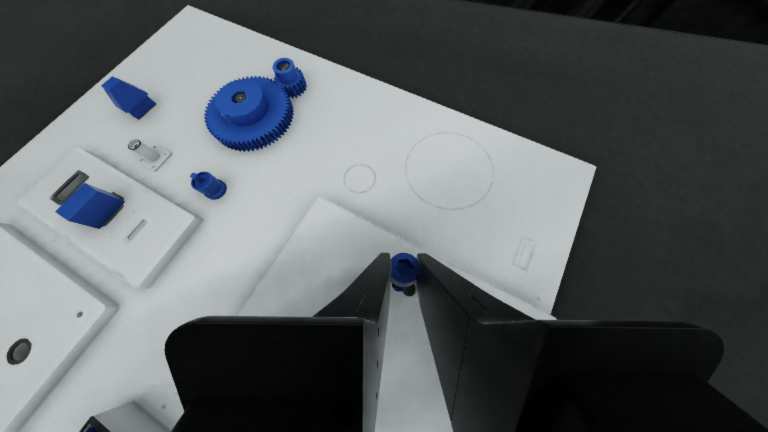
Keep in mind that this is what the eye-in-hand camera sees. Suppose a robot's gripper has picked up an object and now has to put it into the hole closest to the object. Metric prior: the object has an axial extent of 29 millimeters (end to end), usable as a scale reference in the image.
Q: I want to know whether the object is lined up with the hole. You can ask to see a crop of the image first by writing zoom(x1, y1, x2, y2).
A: zoom(360, 240, 460, 340)
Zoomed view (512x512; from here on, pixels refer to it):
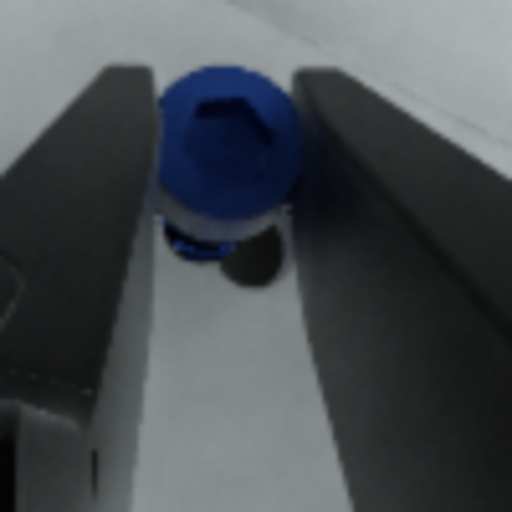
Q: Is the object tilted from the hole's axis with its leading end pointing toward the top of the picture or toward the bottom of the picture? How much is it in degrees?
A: Down, 8.8°
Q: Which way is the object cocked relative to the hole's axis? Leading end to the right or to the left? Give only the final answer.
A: Left
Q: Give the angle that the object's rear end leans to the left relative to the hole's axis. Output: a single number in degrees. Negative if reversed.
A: -2.9
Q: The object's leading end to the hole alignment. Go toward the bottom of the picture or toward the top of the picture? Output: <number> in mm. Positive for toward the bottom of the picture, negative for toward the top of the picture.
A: 1.6
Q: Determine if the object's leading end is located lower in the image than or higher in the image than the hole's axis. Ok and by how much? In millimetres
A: Higher, 1.6 mm
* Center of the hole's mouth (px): (254,243)
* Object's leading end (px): (201,221)
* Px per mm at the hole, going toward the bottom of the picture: 9.7
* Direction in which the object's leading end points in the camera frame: [-0.02, 0.47, 0.88]
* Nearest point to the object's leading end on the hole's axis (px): (260,238)
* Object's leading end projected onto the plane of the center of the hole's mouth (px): (198,228)
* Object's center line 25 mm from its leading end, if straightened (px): (209,198)
